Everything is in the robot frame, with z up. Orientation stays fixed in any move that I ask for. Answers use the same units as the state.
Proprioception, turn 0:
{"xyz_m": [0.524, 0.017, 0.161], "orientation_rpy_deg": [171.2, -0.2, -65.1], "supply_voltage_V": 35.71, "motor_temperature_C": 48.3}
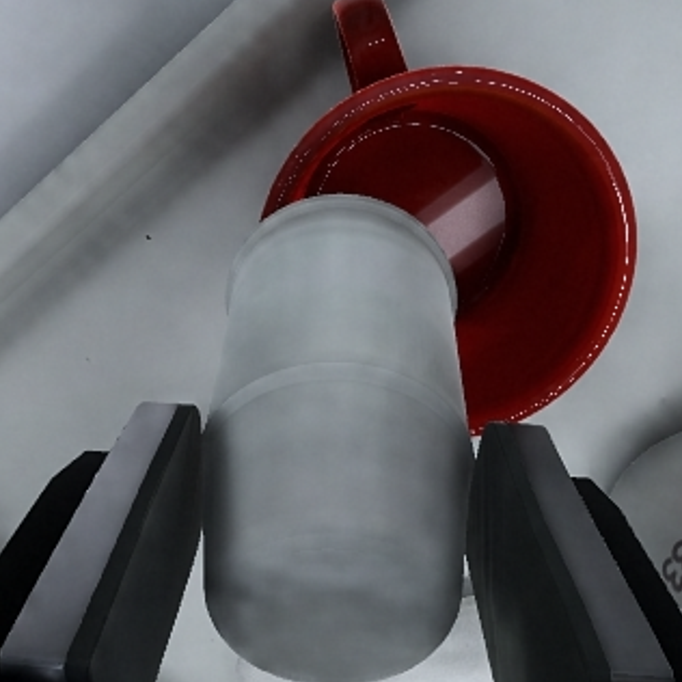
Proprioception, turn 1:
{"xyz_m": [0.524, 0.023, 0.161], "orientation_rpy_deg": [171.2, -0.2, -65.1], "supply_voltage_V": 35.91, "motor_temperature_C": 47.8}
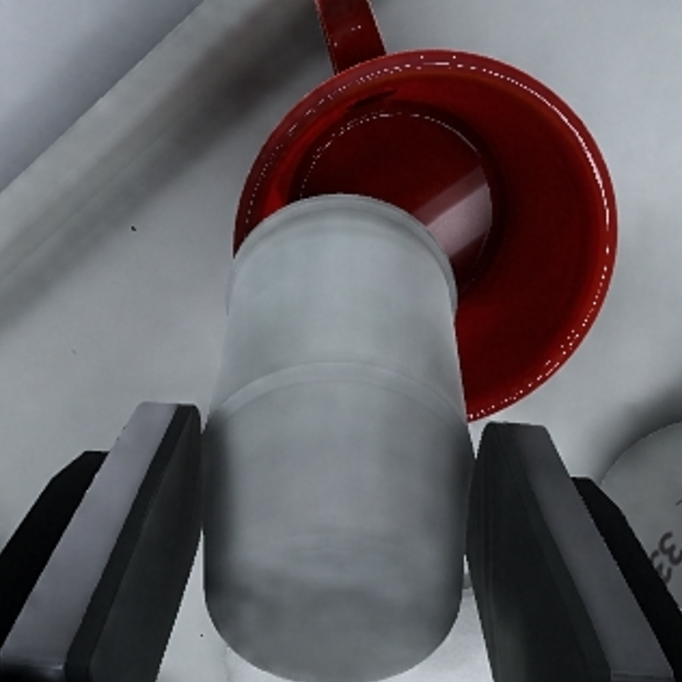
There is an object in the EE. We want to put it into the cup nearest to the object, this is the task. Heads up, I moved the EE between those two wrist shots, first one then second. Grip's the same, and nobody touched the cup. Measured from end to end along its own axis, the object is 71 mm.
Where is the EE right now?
[0.524, 0.023, 0.161]
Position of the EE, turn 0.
[0.524, 0.017, 0.161]
